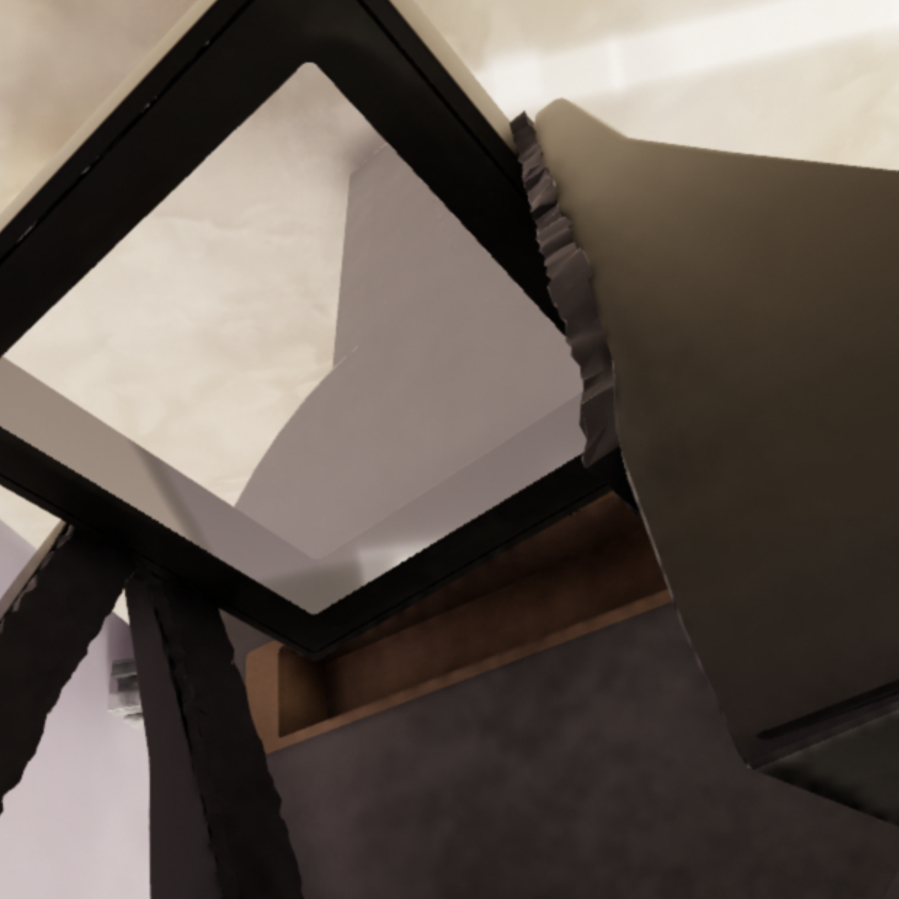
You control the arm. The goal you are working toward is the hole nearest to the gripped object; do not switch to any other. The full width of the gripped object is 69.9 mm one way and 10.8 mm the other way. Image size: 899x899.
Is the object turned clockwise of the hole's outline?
No.
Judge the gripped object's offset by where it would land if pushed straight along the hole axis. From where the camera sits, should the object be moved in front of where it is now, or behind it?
behind
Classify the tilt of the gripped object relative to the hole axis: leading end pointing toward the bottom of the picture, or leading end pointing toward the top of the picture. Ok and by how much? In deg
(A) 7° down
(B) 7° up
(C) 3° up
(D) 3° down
A
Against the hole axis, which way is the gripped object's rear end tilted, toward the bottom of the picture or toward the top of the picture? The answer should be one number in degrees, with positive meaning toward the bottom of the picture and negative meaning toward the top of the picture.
-7
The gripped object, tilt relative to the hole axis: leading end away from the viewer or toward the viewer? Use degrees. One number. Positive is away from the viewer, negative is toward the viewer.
-8
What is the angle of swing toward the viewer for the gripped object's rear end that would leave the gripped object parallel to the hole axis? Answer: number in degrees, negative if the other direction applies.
8
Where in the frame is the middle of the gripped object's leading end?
(494, 527)
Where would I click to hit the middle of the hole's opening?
(448, 620)
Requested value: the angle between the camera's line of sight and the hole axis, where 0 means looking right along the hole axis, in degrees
41
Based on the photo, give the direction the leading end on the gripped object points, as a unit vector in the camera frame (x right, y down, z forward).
[0.64, 0.53, 0.55]
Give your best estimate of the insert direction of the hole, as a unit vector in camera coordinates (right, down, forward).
[0.62, 0.39, 0.68]
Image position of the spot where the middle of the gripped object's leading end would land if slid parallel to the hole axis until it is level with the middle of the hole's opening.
(536, 552)
